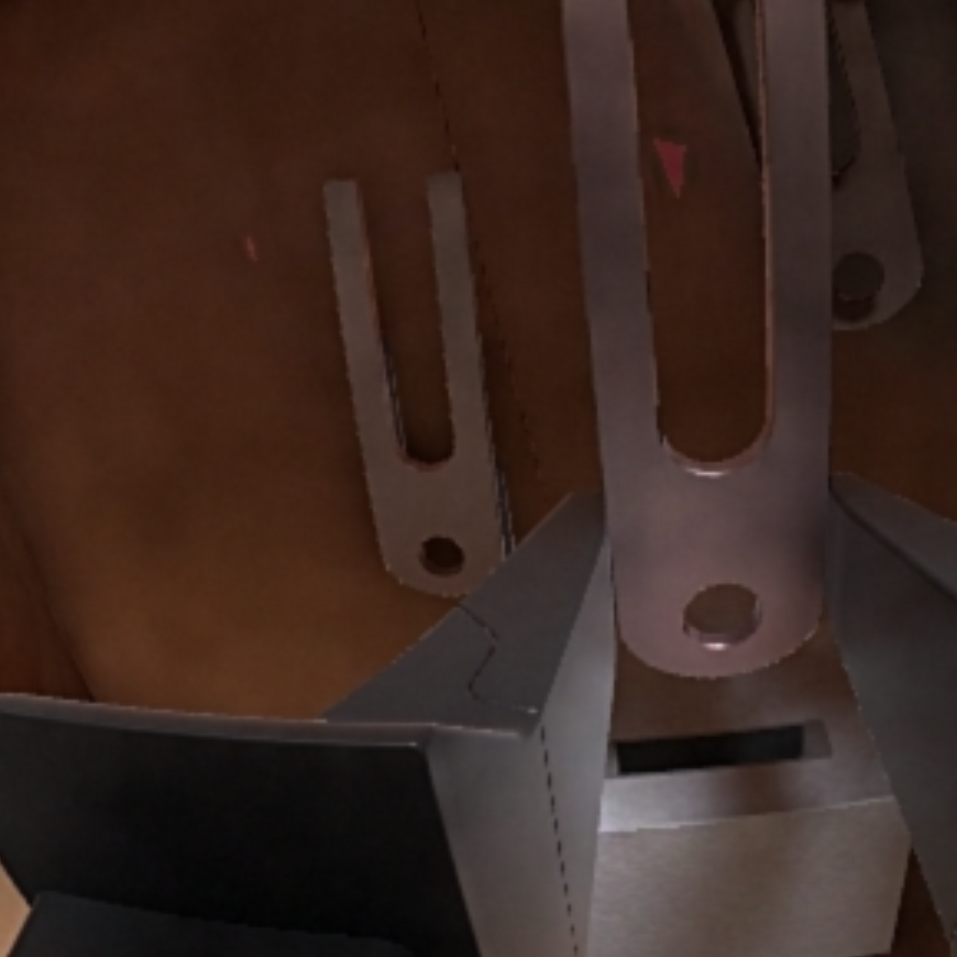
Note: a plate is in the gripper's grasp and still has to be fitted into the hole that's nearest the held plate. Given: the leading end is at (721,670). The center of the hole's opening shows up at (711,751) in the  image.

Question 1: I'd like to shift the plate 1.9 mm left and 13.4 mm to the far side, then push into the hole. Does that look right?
Yes. It's already straight, so go ahead.
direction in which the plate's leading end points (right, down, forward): [0.07, 0.95, 0.29]
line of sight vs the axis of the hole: 46 deg
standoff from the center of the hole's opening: 27.5 mm
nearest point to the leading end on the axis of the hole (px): (705,612)
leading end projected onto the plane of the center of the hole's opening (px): (726,811)
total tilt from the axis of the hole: 1 deg
